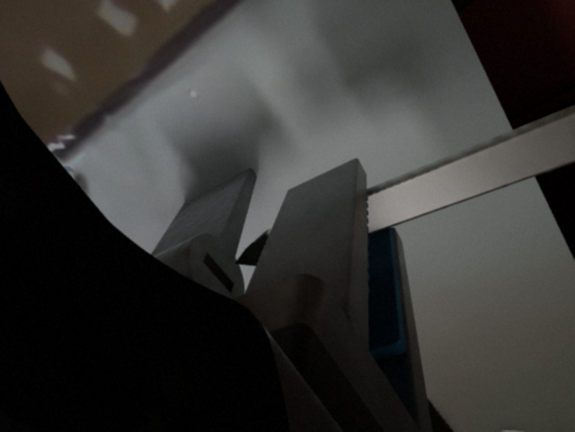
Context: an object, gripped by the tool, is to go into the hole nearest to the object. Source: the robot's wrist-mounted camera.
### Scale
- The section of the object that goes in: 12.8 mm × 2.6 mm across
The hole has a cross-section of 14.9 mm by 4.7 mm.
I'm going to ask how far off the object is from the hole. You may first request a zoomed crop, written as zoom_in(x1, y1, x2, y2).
zoom_in(160, 220, 260, 320)
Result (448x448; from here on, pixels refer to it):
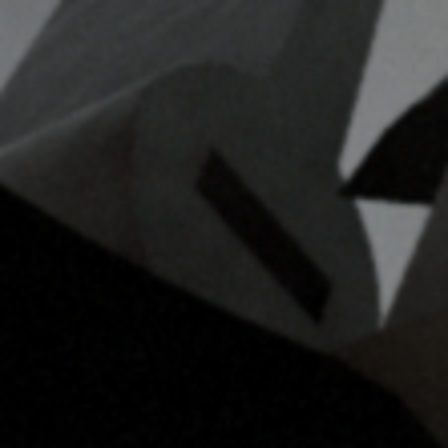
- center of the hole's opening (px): [265, 237]
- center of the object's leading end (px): [335, 196]
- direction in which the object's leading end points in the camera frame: [-0.83, 0.35, 0.43]
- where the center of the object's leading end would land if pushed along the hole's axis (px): [286, 218]

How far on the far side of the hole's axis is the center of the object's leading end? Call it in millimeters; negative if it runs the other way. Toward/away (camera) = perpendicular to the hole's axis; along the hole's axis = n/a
4

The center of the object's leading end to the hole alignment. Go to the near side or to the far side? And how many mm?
near side, 4 mm

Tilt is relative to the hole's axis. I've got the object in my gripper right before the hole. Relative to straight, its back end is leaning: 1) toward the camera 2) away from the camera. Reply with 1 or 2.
1

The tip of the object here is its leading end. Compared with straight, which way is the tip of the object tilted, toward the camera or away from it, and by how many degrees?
Away from the camera, 4°

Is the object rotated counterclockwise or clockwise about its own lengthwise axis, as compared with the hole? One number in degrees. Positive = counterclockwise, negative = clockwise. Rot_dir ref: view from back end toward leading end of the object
-6

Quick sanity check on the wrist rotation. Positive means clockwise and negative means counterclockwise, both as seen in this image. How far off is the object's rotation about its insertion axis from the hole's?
6°

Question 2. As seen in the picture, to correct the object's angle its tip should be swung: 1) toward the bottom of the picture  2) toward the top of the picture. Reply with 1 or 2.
1

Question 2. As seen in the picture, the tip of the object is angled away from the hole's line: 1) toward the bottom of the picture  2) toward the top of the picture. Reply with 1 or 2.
2
